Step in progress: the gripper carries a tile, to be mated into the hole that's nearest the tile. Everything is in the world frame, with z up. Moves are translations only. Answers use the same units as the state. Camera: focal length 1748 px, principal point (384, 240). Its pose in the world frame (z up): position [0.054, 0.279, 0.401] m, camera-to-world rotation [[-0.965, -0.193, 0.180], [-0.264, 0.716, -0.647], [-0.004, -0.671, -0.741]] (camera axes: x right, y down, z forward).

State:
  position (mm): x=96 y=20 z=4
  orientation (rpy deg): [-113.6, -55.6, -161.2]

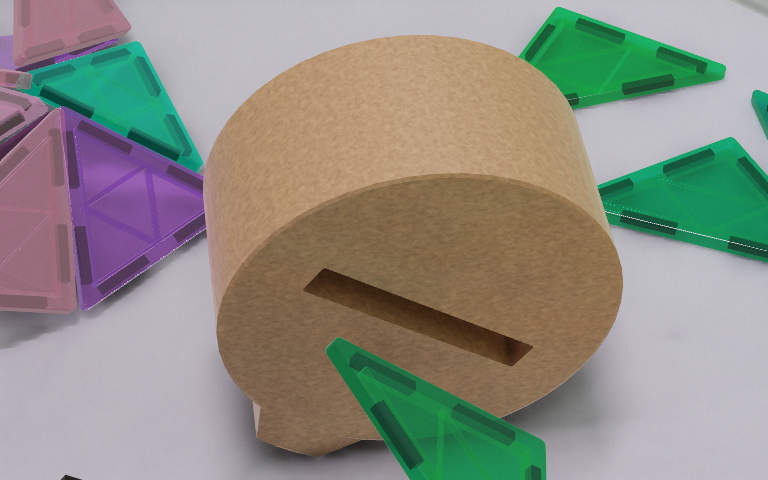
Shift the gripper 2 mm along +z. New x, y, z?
x=96 y=20 z=6

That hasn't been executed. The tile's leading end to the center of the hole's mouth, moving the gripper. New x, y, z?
x=107 y=-5 z=4
